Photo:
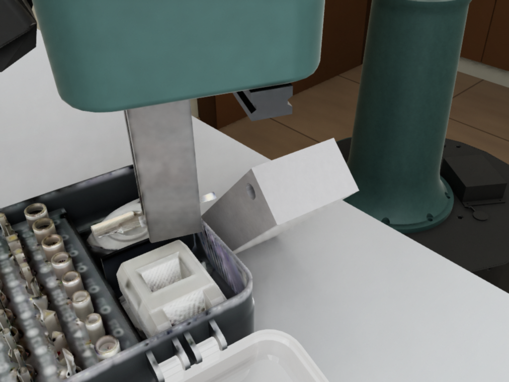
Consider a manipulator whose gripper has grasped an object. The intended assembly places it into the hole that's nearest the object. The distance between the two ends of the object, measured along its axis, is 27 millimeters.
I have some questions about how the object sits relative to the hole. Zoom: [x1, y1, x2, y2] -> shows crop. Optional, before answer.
[180, 130, 280, 230]
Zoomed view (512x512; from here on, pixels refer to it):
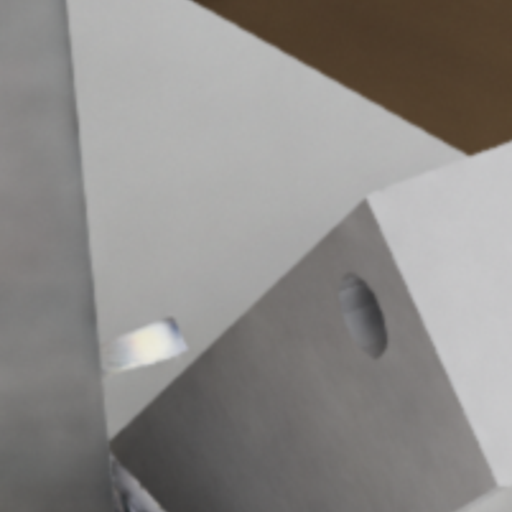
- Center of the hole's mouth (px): (362,315)
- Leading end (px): (179,331)
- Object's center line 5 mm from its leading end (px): (110,358)
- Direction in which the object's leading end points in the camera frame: [0.93, -0.36, 0.11]
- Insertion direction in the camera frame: [0.85, -0.33, 0.42]
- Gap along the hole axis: 1.3 cm
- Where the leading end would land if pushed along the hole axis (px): (340,271)
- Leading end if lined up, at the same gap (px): (201,377)
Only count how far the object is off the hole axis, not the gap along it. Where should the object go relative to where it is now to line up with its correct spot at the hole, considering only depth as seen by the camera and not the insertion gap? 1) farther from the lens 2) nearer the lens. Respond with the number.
2
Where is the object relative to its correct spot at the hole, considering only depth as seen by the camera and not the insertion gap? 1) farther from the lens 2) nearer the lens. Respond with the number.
1
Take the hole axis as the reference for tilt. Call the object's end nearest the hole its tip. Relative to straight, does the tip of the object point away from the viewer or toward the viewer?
toward
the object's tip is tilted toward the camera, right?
yes
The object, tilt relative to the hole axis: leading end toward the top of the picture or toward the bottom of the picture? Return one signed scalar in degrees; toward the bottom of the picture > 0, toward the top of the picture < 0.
0
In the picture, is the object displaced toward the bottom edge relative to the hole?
No
